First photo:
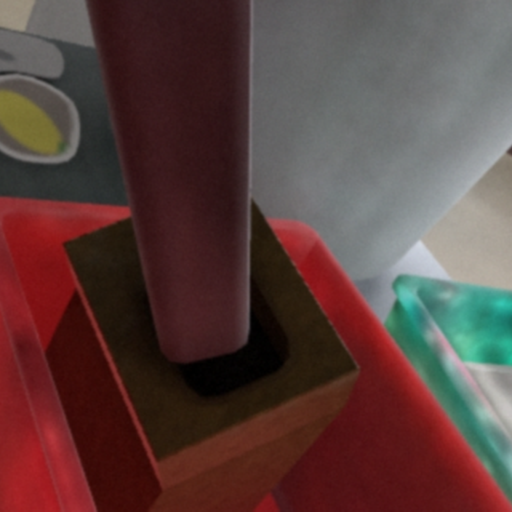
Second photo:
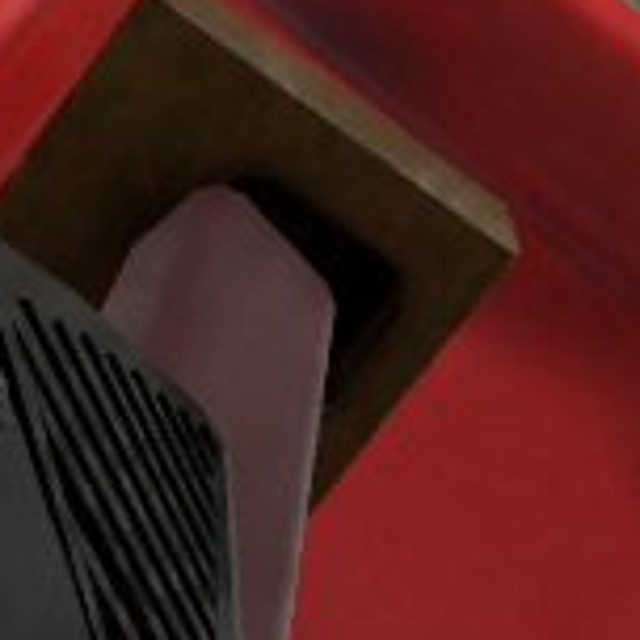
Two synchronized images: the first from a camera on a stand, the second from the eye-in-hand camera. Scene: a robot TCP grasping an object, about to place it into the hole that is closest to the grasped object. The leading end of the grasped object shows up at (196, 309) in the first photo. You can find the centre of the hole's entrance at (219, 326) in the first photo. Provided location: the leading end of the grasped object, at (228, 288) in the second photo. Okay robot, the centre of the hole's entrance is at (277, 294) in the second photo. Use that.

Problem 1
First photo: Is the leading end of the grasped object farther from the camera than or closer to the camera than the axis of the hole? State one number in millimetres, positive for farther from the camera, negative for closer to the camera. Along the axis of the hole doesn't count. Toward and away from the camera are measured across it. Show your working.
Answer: The first photo: leading end at (196, 309), hole at (219, 326)
The second photo: leading end at (228, 288), hole at (277, 294)
Let g be the gap along the axis, d the offset away from the first photo's camera, and s the offset to the right in the first photo
s ≈ -4.1 mm
In the first photo it looks 3.0 mm out along the axis: 0.43 g + 0.9 d + 0.03 s = 3.0
In the second photo it looks -0.2 mm out along the axis: 0.31 g - 0.79 d - 0.53 s = -0.2
Solving: g = 0.5 mm, d = 3.2 mm
Answer: 3.2
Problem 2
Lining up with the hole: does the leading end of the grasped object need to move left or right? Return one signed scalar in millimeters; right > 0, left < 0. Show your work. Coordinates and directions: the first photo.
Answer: Leading end at (196, 309), hole at (219, 326)
Gap along the axis ≈ 0.5 mm
Pushed straight in, it lands at (196, 310)
Its miss has a component of 22.7 px left
Scale that way ≈ 5.54 px/mm
Offset = 22.7 / 5.54 = 4.1 mm
Answer: 4.1
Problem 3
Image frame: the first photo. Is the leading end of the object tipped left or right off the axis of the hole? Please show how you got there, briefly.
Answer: Leading end at (196, 309)
50 mm back along its center line: (176, 124)
If it were straight, that would be at (189, 131)
The difference has a component of 12.7 px left
At about 7.86 px/mm, that's 12.7 / 7.86 = 1.6 mm
Its rear end leans asin(1.6 / 50) = 2° that way, so its leading end points right
Answer: right
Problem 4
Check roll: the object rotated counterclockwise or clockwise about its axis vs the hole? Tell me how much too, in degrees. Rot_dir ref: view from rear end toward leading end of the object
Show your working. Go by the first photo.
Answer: Across its leading end, its midline runs from (153, 319) to (239, 299)
Matched to the hole, that would run from (156, 326) to (236, 292)
So it's rolled about 11° clockwise
Answer: clockwise, 11°
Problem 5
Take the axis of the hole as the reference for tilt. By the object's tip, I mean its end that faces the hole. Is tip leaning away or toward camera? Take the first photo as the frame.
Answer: toward
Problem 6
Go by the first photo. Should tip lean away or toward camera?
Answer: away
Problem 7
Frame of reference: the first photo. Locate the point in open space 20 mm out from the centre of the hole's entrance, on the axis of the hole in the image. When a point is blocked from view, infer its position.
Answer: (220, 271)
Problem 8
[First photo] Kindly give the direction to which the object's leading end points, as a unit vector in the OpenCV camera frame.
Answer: [0.09, 0.57, 0.82]
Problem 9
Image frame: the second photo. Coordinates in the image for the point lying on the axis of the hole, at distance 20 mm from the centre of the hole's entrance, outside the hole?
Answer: (271, 360)
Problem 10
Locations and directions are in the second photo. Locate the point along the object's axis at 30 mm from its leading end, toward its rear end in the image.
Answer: (197, 387)
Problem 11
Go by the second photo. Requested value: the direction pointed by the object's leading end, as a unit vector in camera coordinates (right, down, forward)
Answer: [0.07, -0.22, 0.97]
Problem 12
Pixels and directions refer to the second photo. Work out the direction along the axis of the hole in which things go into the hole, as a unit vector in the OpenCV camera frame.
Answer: [0.03, -0.22, 0.97]
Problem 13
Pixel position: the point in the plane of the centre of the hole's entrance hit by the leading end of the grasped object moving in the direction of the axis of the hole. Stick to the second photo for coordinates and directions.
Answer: (228, 286)
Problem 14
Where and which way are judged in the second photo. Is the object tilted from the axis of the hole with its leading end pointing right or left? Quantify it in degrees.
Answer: right, 2°
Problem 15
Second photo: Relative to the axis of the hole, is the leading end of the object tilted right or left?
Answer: right
